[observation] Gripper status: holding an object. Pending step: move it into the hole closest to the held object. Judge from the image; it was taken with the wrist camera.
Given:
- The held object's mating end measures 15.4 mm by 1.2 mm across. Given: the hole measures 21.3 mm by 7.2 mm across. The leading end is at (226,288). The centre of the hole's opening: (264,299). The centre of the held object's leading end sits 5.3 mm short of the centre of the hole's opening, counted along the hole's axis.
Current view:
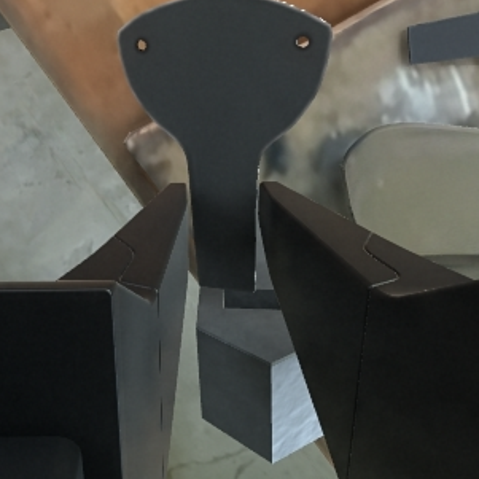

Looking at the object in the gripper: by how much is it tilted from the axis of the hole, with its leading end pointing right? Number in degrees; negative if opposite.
0

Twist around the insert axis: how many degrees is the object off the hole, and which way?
9°, clockwise

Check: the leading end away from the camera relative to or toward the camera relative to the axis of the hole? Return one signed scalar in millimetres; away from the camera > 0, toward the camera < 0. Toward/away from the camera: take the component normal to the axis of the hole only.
-3

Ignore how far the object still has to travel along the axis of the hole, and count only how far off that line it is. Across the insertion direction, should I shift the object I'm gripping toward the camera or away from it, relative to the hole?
I should shift it away from the camera.

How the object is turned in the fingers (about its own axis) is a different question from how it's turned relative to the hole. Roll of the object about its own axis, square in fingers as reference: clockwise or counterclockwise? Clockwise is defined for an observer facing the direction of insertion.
Clockwise

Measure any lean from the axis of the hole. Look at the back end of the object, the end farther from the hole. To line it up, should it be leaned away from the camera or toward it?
Toward it

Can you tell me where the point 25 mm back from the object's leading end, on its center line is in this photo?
(222,196)

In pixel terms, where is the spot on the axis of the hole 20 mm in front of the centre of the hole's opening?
(263,231)

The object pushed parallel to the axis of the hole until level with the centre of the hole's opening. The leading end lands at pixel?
(227,305)

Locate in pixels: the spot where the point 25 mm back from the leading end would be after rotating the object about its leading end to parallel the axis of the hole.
(222,199)

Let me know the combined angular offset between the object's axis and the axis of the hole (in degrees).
5°
